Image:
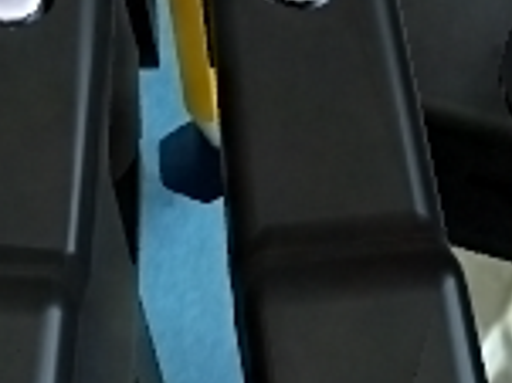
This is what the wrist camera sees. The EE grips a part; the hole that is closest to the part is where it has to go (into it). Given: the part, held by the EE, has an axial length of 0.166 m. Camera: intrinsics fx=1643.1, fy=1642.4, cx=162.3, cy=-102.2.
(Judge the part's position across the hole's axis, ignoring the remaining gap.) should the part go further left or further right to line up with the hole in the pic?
further left

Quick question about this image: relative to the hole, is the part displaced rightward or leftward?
It's displaced rightward.

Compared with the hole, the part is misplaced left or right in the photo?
Right

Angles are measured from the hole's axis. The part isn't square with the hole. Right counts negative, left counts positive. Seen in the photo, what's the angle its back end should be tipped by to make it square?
-3.5°

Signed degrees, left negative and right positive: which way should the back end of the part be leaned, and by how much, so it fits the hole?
+3.5°

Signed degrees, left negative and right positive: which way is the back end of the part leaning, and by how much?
-3.5°
